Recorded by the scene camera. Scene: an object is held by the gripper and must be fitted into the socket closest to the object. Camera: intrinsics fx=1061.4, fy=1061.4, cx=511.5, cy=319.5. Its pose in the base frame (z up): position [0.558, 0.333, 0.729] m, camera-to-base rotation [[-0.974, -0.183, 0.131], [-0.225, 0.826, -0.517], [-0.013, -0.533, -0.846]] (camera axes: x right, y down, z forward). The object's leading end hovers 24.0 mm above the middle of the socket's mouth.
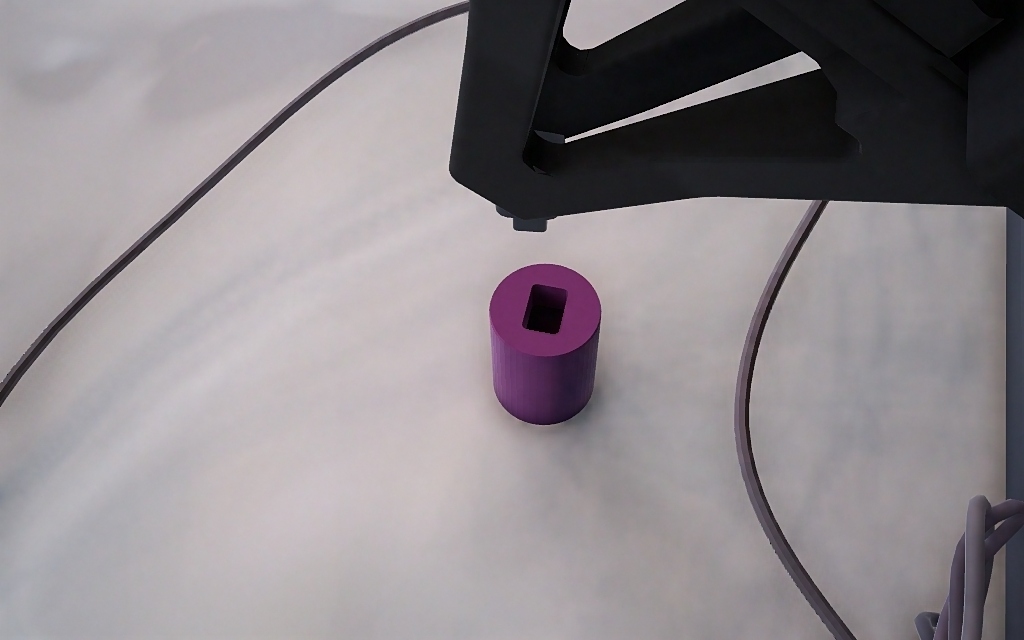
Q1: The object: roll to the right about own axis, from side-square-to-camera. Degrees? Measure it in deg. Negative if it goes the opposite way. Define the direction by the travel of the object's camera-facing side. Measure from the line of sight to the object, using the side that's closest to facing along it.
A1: -5.6
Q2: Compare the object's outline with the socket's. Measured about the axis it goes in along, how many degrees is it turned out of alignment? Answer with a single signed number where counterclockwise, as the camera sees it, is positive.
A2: +7.3 degrees
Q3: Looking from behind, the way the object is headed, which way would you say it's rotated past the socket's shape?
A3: Counterclockwise.
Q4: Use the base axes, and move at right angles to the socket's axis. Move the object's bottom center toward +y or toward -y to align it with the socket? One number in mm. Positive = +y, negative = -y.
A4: 2.8
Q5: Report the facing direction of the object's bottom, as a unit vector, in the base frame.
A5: [-0.01, 0.01, -1.00]
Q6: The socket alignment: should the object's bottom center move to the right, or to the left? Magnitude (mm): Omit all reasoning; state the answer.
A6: 2.5 mm right
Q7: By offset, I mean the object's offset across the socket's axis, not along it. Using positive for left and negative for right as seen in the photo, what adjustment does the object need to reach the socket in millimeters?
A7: -2.5 mm
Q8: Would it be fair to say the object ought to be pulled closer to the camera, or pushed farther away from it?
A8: pulled
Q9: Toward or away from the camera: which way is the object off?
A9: Away from the camera
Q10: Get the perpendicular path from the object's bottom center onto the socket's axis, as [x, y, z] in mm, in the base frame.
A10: [-3.1, 2.8, 0.0]
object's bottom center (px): (531, 210)
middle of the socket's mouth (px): (545, 308)
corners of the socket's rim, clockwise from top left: (532, 283), (569, 289), (558, 335), (520, 328)
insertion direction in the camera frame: [0.01, 0.53, 0.85]
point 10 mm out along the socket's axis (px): (546, 277)
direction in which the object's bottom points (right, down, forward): [0.02, 0.55, 0.84]
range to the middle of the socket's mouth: 19.1 cm
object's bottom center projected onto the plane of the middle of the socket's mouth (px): (531, 292)
